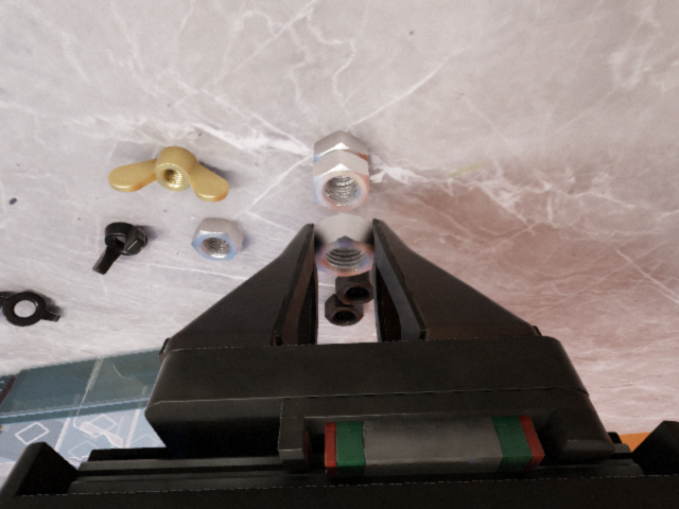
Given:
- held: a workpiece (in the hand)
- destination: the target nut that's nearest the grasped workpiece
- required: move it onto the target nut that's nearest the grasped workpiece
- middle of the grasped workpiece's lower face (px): (344,233)
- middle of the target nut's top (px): (341,191)
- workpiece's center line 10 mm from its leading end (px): (344,256)
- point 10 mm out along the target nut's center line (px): (341,207)
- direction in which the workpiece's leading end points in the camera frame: [-0.02, -0.83, 0.55]
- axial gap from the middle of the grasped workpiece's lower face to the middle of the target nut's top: 27.1 mm
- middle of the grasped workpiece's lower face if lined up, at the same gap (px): (342,238)
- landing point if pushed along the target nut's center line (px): (342,186)

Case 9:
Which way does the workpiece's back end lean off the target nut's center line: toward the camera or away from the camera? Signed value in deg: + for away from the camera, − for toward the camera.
+7.1

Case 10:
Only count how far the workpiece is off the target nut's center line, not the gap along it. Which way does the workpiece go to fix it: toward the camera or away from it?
Away from the camera, 2.5 mm.

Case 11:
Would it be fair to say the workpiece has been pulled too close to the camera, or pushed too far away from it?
pulled
